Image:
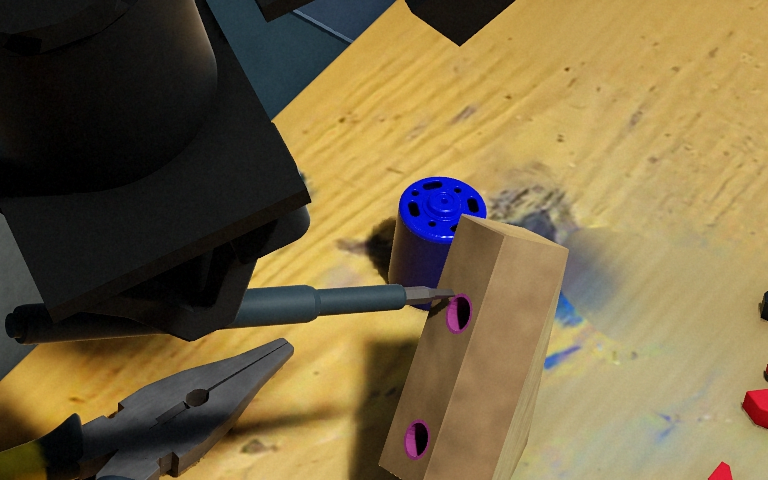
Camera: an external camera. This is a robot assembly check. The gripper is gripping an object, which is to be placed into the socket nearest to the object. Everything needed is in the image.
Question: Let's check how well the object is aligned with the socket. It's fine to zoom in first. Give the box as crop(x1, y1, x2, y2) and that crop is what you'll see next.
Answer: crop(360, 230, 490, 360)
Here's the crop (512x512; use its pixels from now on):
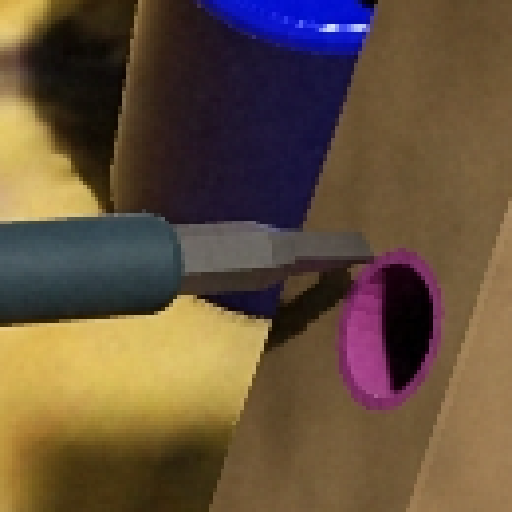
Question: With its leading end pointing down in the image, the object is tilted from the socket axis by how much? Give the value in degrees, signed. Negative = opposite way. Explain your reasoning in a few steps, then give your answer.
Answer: Leading end at (368, 247)
20 mm back along its center line: (129, 265)
If it were straight, that would be at (148, 199)
The difference has a component of 67.8 px down in the image
At about 14.43 px/mm, that's 67.8 / 14.43 = 4.7 mm
Its rear end leans asin(4.7 / 20) = 14° that way, so its leading end points up in the image
Answer: -14
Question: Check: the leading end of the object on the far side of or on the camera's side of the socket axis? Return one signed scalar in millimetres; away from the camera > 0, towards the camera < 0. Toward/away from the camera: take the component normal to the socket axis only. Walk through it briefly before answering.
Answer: Leading end at (368, 247), socket at (389, 330)
Gap along the axis ≈ 2.1 mm
Pushed straight in, it lands at (391, 252)
Its miss has a component of 14.6 px away from the camera
Scale that way ≈ 8.98 px/mm
Offset = 14.6 / 8.98 = 1.6 mm
Answer: 1.6
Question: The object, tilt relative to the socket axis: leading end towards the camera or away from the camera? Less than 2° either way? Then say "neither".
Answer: towards
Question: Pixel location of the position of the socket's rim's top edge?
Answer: (403, 263)
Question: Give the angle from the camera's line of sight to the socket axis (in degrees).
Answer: 51
